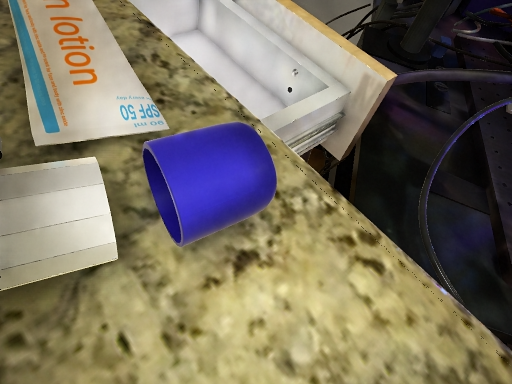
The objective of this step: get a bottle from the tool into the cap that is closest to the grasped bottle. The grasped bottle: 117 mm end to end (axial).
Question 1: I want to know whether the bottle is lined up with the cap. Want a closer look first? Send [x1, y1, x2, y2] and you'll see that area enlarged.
[0, 60, 290, 350]
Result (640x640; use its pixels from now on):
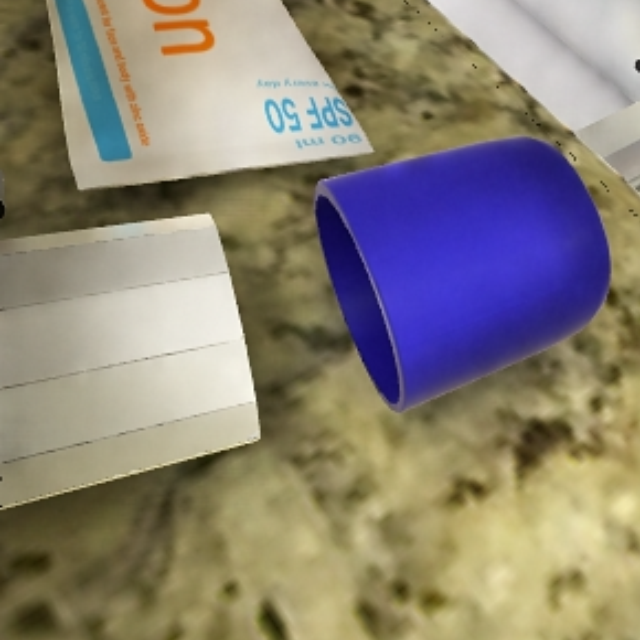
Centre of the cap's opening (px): (356, 301)
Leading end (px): (234, 328)
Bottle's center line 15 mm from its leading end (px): (111, 353)
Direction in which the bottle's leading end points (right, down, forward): [0.87, -0.20, 0.46]
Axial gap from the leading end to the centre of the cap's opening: 18 mm
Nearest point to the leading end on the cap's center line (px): (238, 340)
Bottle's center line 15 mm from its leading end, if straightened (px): (116, 367)
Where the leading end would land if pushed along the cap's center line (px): (355, 289)
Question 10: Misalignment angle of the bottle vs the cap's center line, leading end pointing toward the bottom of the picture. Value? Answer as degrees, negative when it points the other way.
7
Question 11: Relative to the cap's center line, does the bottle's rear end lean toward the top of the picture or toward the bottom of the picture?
Up
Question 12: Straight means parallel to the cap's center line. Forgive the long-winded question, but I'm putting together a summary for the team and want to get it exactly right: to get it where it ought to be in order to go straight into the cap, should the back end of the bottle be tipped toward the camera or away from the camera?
Away
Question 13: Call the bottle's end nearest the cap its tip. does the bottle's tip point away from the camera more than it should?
yes
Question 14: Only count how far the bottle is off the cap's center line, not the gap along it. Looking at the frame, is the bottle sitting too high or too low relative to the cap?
Too high
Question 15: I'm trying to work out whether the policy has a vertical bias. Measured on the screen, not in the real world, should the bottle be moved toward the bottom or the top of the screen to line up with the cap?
Bottom
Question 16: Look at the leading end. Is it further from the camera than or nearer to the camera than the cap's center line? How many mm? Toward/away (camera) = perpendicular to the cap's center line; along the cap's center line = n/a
3 mm nearer
